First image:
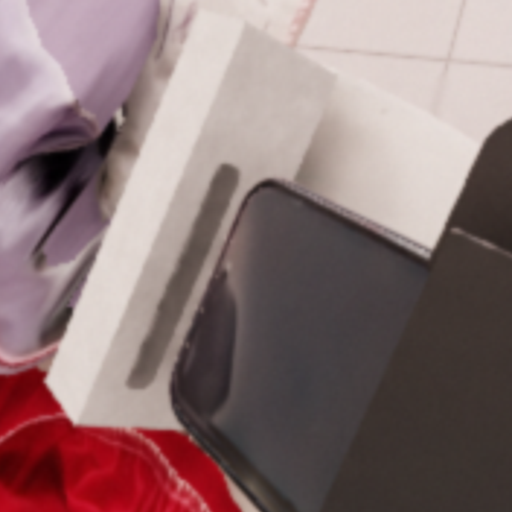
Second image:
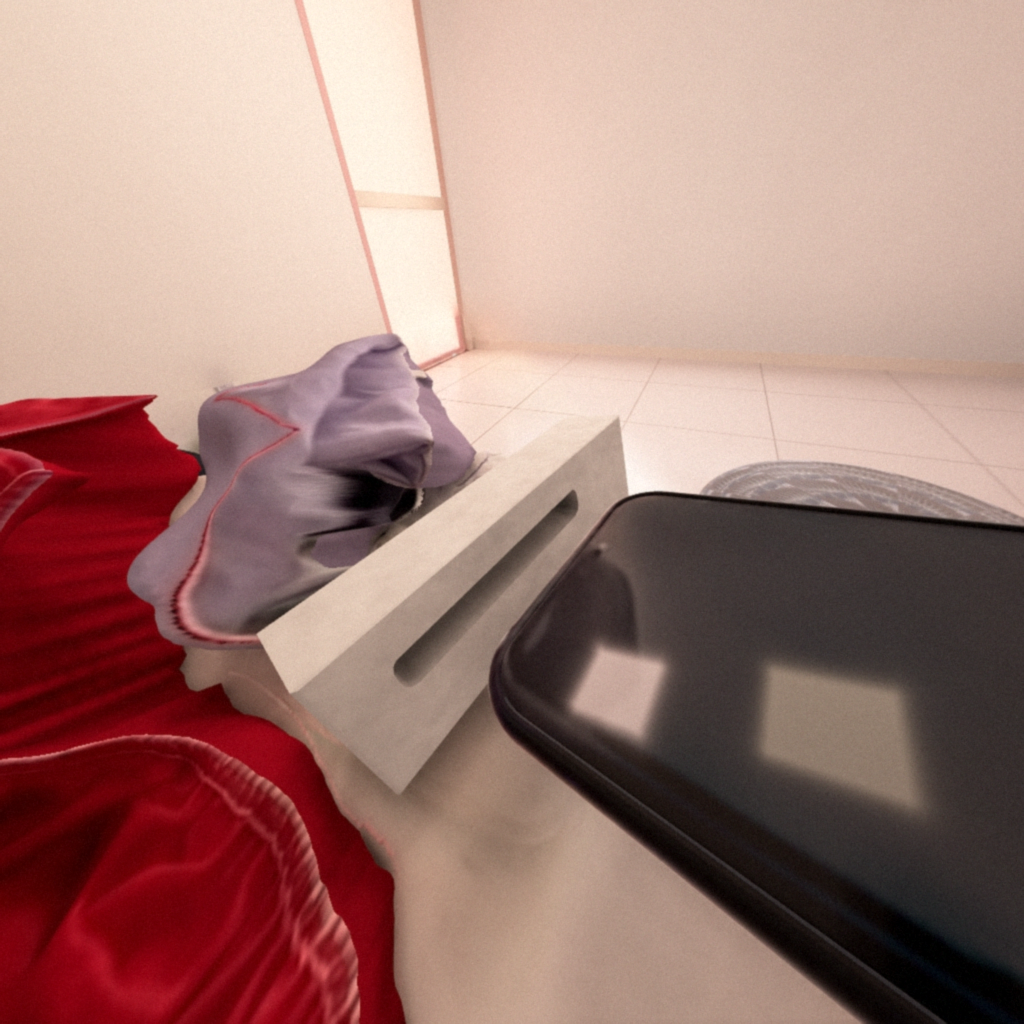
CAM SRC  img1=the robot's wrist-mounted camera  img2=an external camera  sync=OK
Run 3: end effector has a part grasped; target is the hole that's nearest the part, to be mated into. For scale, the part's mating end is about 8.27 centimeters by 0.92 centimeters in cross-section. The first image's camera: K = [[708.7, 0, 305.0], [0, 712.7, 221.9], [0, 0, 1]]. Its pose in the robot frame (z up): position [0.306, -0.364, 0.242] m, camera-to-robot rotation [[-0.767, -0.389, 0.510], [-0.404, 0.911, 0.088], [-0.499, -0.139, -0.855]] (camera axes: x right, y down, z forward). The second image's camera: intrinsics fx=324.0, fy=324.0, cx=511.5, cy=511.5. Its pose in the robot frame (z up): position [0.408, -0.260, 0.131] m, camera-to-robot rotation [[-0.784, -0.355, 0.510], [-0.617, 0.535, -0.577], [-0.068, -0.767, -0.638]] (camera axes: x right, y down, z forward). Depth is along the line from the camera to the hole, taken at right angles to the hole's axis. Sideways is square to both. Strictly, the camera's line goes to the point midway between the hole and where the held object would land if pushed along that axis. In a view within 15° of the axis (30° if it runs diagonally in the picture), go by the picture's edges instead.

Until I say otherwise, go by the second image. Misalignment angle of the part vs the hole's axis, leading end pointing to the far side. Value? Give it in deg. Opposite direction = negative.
-1

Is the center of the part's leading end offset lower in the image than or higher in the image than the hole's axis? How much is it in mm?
higher, 4.3 mm

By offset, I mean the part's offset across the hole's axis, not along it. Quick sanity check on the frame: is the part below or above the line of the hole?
Above

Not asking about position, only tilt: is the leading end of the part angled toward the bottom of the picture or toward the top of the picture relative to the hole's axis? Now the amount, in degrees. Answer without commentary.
0 deg

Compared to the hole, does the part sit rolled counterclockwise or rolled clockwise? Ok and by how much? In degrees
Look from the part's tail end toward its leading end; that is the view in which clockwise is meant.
counterclockwise, 1 deg

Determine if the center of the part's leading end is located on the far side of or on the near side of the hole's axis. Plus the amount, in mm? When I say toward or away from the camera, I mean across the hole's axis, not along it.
far side, 2.5 mm

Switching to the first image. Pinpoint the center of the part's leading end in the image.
[213, 286]

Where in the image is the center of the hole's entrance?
[183, 279]

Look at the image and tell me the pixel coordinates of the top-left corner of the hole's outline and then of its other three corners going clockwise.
[220, 160], [244, 170], [149, 390], [123, 388]

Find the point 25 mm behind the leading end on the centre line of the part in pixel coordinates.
[257, 319]

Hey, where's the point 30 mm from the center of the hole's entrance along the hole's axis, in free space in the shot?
[229, 317]

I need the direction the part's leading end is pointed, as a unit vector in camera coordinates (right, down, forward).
[-0.61, -0.33, 0.71]

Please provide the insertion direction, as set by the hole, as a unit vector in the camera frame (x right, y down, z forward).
[-0.60, -0.34, 0.72]

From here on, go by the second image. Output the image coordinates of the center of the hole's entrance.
[509, 568]

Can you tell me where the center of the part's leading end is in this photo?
[564, 570]

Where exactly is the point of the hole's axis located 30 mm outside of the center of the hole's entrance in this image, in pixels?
[597, 598]

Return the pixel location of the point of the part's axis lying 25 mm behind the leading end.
[655, 598]

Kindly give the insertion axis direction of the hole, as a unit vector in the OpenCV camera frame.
[-0.74, -0.14, 0.66]

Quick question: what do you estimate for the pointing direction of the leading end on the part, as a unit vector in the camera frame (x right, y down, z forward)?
[-0.74, -0.14, 0.65]

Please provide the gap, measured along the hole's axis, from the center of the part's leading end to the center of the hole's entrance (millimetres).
17.3 mm

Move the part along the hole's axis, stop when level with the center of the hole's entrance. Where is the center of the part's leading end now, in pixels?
[518, 556]

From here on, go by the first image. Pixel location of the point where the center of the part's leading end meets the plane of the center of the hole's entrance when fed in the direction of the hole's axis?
[187, 265]

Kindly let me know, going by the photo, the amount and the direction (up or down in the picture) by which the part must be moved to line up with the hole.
Down, 4.3 mm

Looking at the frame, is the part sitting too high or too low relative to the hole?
Too high
